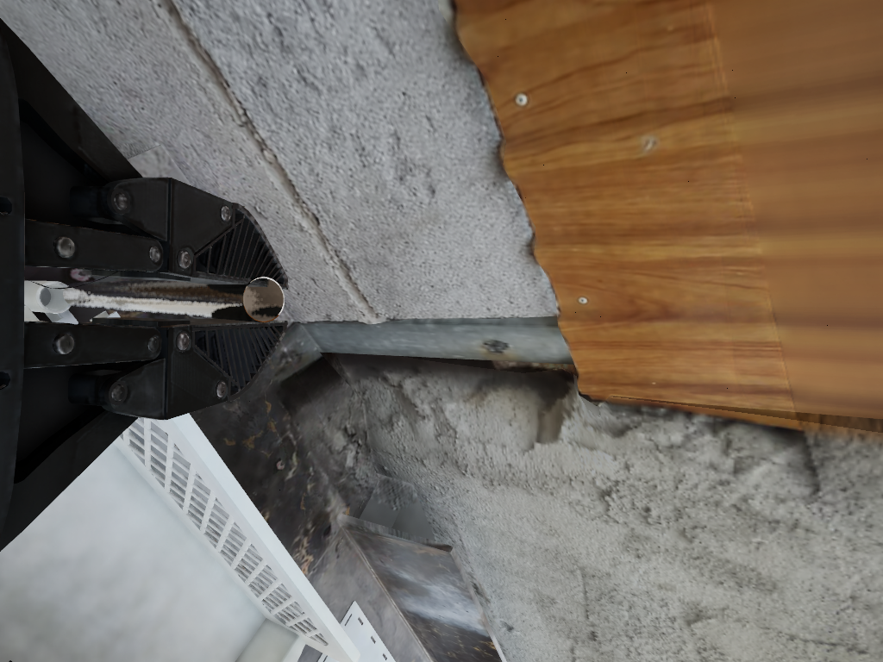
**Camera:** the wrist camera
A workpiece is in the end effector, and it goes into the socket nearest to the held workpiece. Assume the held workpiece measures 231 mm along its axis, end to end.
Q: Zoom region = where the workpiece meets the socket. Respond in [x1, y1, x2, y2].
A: [30, 220, 170, 360]
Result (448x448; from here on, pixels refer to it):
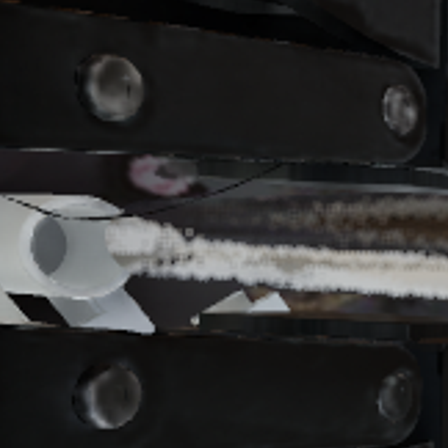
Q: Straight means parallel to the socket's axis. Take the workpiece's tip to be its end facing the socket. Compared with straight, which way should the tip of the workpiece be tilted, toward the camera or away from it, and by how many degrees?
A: Toward the camera, 9.9°
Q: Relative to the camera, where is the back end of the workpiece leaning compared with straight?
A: Toward the camera
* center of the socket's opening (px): (81, 247)
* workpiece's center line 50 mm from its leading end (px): (228, 240)
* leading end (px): (153, 238)
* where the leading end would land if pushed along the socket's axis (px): (145, 238)
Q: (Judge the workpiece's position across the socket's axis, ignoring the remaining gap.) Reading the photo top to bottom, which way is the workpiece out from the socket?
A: Toward the top
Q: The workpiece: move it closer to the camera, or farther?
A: Closer
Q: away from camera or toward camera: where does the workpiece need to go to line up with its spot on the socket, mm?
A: toward camera, 10.9 mm
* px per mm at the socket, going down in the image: 5.1
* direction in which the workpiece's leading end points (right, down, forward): [-0.75, -0.06, 0.65]
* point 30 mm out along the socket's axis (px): (154, 250)
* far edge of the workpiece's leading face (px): (199, 240)
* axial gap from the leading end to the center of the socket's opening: 3.2 mm
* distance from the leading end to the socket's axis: 11.2 mm
